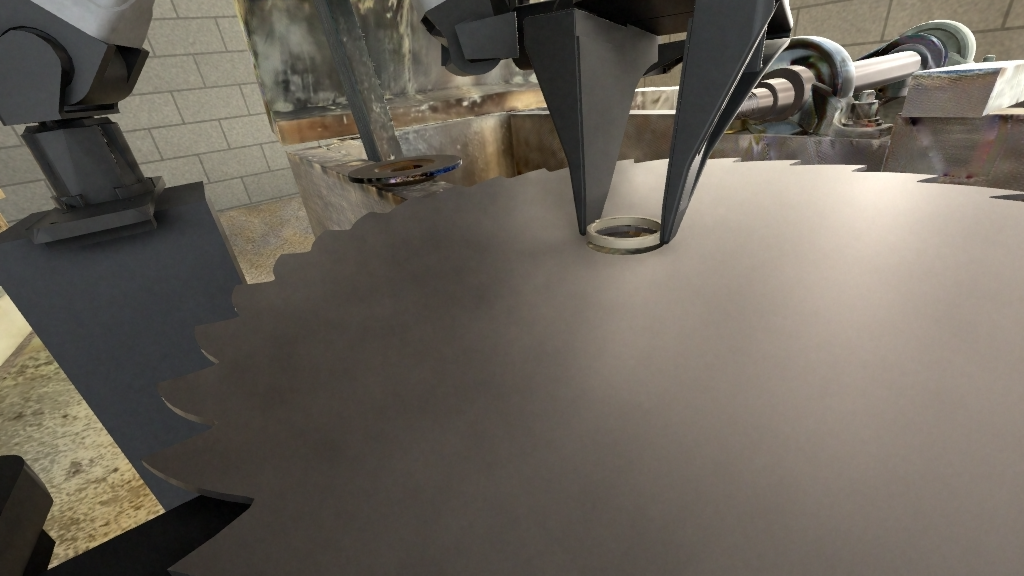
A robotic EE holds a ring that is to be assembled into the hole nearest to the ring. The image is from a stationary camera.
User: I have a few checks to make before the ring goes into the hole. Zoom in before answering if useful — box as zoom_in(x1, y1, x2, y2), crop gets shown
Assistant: zoom_in(530, 150, 680, 300)
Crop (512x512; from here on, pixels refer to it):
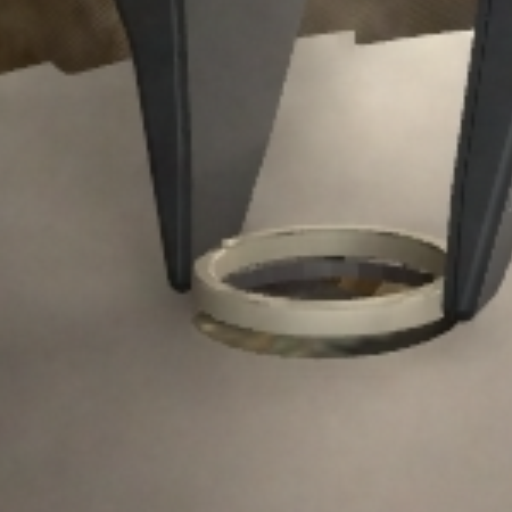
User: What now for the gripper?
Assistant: It's lined up and straight, so guide it straight in.
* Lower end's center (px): [326, 290]
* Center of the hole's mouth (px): [324, 306]
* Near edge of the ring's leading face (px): [326, 337]
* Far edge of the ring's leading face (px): [327, 250]
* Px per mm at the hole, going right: 9.1
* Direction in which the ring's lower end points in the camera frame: [0.09, 0.90, 0.42]
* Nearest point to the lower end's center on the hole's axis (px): [324, 291]
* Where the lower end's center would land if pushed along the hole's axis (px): [326, 305]
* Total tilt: 2°
